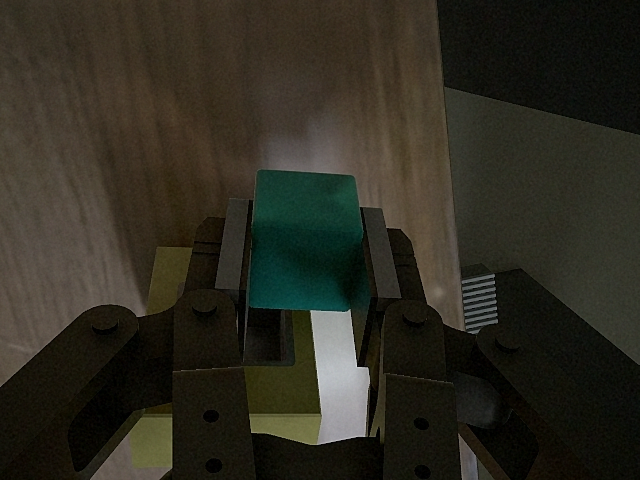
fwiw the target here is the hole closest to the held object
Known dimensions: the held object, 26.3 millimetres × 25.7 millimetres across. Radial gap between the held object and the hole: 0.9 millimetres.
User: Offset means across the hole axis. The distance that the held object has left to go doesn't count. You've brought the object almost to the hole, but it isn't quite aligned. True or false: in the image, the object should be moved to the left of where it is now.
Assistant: True

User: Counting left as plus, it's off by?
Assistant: -16.5 mm

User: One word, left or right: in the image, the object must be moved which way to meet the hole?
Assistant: left

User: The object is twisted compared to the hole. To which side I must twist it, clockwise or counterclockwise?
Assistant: Counterclockwise

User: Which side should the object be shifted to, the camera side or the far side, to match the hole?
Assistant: The camera side, 6.8 mm.

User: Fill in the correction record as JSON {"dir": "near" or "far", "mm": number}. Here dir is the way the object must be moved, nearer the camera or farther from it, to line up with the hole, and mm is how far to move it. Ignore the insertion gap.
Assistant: {"dir": "near", "mm": 6.8}
